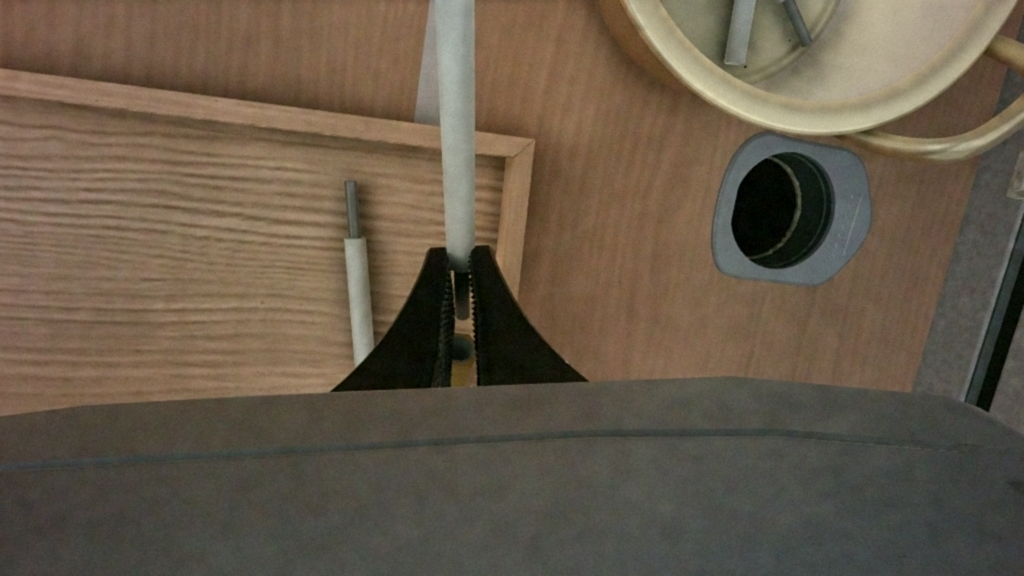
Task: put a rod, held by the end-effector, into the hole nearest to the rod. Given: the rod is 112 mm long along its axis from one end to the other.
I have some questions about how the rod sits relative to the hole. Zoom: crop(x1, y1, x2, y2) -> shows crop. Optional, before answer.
crop(360, 190, 560, 390)
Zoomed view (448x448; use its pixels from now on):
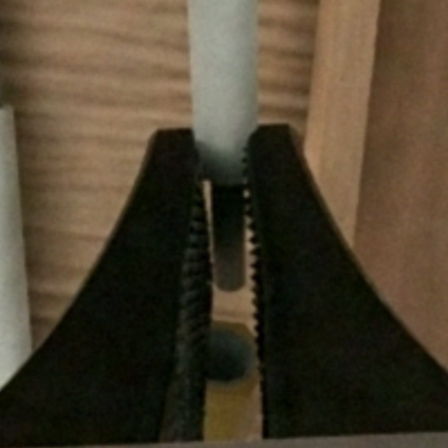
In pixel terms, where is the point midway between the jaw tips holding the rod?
(228, 166)
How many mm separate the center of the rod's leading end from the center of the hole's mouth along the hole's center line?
21.4 mm
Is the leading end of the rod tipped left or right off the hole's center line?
right
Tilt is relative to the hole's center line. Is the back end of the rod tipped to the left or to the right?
left
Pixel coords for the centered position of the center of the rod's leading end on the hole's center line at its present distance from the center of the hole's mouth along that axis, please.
(248, 261)
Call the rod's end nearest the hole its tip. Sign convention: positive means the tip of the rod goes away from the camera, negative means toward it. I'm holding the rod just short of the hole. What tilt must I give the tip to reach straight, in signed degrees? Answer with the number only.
-3
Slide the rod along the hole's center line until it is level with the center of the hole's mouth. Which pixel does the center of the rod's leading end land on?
(201, 376)
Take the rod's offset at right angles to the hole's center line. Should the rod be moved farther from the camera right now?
Yes
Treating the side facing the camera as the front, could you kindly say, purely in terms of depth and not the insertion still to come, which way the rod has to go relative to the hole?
Toward the back
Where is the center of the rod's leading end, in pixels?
(230, 281)
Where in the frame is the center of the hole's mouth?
(219, 356)
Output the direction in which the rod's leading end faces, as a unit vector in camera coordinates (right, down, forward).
[-0.04, 0.71, 0.70]
